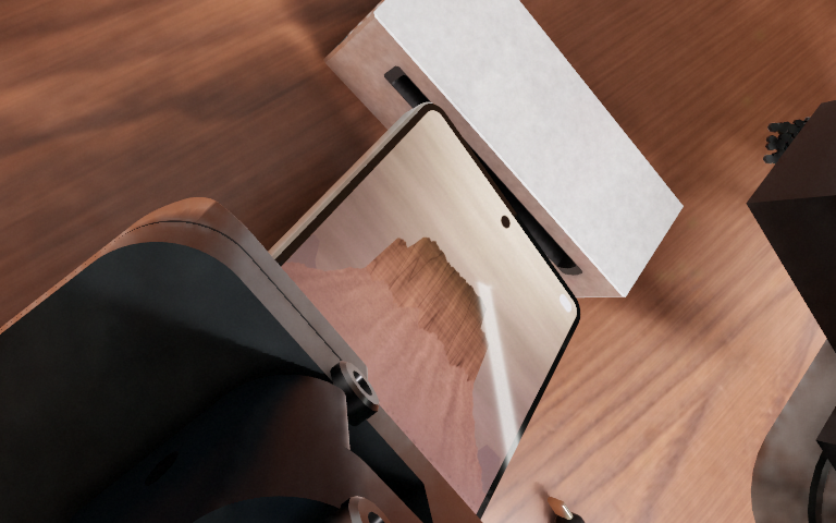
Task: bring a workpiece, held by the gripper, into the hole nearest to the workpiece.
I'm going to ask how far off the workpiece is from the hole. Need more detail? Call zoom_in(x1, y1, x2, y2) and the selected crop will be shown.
zoom_in(290, 0, 770, 480)
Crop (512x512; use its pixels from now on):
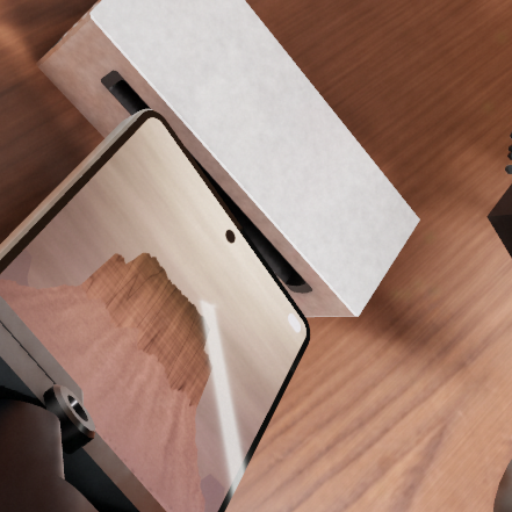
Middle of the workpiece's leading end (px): (228, 226)
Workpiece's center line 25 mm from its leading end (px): (186, 286)
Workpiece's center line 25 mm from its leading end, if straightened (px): (175, 296)
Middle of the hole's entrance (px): (211, 190)
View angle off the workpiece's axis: 45°
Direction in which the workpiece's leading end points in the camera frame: [0.48, -0.63, 0.61]
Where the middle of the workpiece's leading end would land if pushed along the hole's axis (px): (249, 198)
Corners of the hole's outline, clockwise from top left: (107, 88), (122, 78), (307, 283), (286, 285)

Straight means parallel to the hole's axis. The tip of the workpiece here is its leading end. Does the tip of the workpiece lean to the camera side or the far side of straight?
It leans to the far side, by 18°.

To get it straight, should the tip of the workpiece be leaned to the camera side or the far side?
Lean it 18° to the camera side.
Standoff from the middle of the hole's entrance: 10.3 mm
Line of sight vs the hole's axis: 61°
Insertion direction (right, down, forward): [0.58, -0.74, 0.34]

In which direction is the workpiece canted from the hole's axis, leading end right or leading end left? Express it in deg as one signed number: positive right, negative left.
-1

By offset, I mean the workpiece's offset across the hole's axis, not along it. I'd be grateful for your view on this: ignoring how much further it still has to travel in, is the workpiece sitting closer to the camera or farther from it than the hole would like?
closer

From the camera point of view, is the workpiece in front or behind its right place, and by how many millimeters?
In front, 9.2 mm

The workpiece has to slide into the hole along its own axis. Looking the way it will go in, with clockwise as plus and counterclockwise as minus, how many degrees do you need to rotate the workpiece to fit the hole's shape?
-4°

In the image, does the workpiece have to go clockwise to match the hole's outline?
No.
